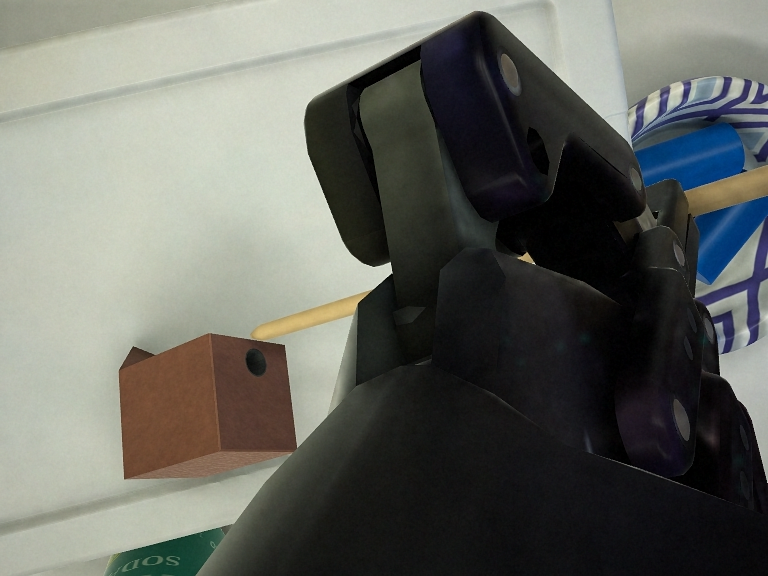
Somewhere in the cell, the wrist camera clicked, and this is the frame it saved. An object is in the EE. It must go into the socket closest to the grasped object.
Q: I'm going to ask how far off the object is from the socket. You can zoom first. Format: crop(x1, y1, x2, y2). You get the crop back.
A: crop(220, 280, 330, 390)
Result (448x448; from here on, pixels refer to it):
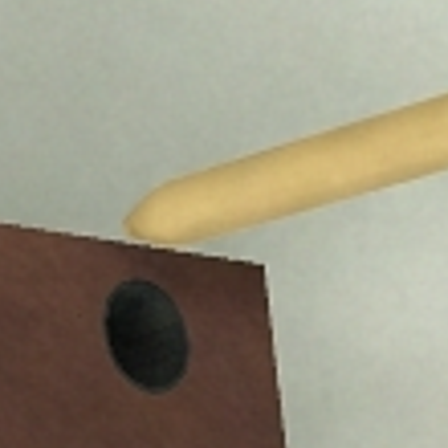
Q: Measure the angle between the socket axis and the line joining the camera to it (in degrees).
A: 47
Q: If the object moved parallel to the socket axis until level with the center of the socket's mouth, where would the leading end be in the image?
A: (83, 246)
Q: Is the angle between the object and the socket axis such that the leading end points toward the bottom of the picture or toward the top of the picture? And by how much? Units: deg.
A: 4 deg up
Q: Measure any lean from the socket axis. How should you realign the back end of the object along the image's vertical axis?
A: Tilt it up
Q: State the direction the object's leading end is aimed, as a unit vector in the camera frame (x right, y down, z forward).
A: [-0.77, 0.24, 0.60]
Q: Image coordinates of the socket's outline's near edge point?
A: (111, 350)
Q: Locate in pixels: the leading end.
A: (132, 226)
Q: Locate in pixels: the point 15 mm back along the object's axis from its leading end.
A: (257, 189)
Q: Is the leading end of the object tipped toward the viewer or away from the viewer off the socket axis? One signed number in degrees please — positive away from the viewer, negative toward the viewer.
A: 4
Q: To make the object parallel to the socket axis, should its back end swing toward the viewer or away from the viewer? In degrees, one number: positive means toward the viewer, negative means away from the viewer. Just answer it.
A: -4
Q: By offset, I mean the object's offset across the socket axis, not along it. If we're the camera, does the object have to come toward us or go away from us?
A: away from us
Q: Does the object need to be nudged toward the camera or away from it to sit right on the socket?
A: Away from it
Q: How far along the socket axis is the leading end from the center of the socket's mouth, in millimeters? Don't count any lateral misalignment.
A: 6 mm
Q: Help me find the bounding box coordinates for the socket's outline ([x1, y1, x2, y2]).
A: [107, 283, 185, 388]
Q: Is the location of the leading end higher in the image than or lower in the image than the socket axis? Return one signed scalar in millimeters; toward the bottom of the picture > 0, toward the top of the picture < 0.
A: -9
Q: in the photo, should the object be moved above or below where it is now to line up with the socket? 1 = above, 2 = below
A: 2
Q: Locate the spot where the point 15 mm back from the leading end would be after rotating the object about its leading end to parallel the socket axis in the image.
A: (262, 174)
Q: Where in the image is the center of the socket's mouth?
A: (146, 336)
